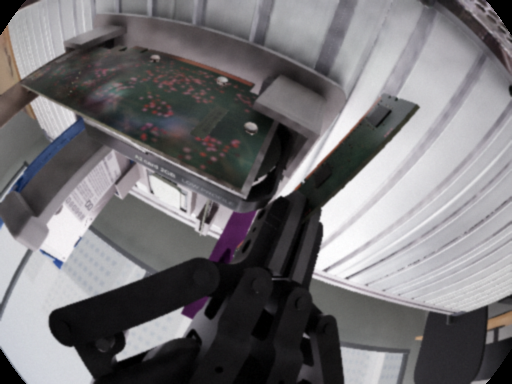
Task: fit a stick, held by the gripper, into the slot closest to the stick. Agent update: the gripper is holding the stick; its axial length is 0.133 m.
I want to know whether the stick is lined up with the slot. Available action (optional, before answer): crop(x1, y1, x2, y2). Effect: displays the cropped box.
crop(160, 140, 340, 320)
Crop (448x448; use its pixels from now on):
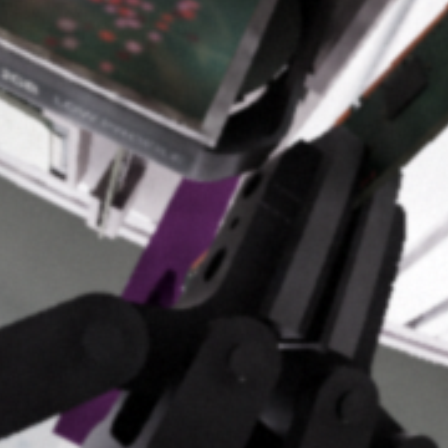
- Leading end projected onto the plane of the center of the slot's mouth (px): [160, 328]
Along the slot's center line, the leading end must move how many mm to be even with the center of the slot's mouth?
Can't tell exactly when looking along the axis: probably 13 to 31 mm. A look from the side would help.
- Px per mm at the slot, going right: 3.1
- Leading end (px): [177, 311]
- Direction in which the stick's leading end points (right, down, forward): [-0.55, 0.65, 0.53]
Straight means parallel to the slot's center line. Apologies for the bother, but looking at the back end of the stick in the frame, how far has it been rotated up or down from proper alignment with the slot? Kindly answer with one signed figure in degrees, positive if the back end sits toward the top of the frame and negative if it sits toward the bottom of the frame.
+15°
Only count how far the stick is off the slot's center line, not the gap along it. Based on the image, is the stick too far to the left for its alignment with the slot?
No
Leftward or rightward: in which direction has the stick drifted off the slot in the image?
Rightward
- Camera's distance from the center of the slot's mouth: 16.8 cm
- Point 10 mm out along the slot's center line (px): [157, 309]
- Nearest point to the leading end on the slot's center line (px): [167, 297]
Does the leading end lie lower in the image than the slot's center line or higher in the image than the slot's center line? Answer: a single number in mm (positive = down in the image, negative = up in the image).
3.8
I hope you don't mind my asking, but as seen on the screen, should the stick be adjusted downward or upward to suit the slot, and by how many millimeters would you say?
Upward, 3.8 mm
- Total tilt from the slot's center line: 22°
